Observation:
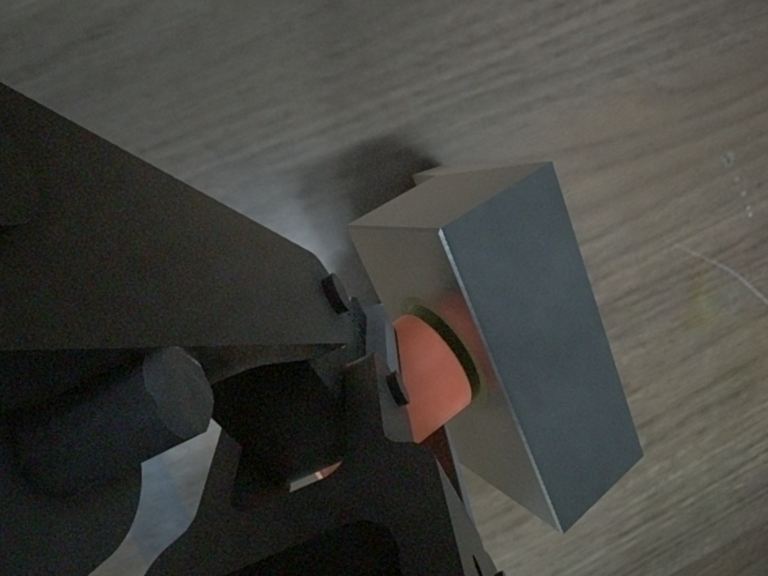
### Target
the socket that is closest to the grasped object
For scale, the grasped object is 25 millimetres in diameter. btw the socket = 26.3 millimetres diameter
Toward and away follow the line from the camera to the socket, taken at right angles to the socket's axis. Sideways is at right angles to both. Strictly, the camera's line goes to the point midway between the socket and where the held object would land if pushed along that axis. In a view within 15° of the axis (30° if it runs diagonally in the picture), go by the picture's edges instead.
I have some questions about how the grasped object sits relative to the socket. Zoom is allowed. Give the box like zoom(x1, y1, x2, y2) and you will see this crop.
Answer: zoom(350, 280, 540, 470)
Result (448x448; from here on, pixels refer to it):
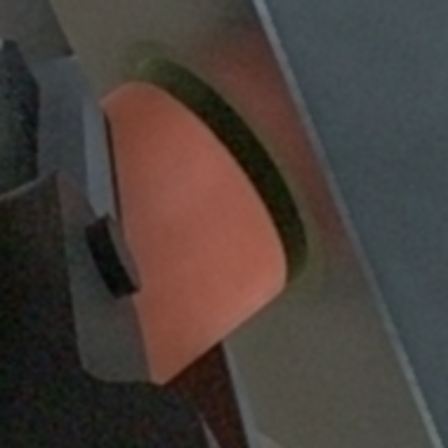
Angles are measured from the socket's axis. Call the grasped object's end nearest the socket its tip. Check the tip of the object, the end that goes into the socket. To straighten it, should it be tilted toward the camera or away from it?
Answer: Away from it
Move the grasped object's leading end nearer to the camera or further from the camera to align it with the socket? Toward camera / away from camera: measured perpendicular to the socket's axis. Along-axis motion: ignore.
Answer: further
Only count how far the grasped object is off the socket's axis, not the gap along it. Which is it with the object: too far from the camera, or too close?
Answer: Too close to the camera, 1.6 mm.
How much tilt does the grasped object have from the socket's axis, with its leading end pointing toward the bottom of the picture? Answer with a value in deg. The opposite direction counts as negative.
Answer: -1
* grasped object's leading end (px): [199, 187]
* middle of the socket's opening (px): [215, 171]
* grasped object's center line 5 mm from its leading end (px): [160, 216]
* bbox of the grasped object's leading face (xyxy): [120, 79, 288, 293]
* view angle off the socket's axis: 68 deg
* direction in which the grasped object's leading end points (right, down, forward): [0.79, -0.52, 0.32]
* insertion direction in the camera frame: [0.79, -0.50, 0.35]
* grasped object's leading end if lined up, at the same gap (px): [192, 187]
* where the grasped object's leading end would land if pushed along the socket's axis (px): [222, 171]
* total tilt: 2 deg
